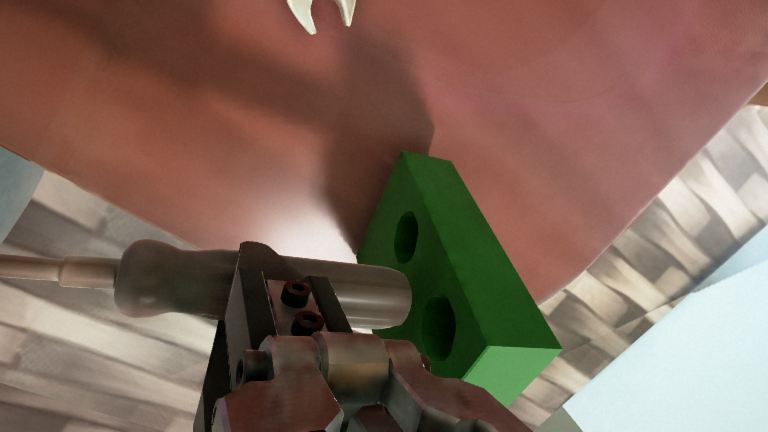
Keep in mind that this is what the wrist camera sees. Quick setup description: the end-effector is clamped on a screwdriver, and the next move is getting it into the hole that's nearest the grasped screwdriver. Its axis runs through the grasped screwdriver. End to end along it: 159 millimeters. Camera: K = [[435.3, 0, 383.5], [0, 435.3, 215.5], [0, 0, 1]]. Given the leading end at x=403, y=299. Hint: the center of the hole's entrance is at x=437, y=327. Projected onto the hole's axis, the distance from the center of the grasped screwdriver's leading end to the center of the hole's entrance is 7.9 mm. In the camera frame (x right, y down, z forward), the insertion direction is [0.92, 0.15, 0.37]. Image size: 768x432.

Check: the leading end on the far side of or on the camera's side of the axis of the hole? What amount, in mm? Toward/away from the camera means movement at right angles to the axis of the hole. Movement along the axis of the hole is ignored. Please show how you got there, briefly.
Leading end at x=403, y=299, hole at x=437, y=327
Gap along the axis ≈ 7.9 mm
Pushed straight in, it lands at x=423, y=301
Its miss has a component of 15.2 px away from the camera
Scale that way ≈ 1.45 px/mm
Offset = 15.2 / 1.45 = 10.5 mm
Answer: Far side, 10.5 mm

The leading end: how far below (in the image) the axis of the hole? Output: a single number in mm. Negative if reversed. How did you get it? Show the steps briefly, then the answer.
Leading end at x=403, y=299, hole at x=437, y=327
Gap along the axis ≈ 7.9 mm
Pushed straight in, it lands at x=423, y=301
Its miss has a component of 24.9 px up in the image
Scale that way ≈ 3.05 px/mm
Offset = 24.9 / 3.05 = 8.2 mm
Answer: -8.2
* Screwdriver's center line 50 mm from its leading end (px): x=255, y=286
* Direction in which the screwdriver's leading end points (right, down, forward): [0.87, 0.16, 0.46]
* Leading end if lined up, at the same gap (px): x=415, y=326
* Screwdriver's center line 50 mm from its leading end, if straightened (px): x=252, y=286
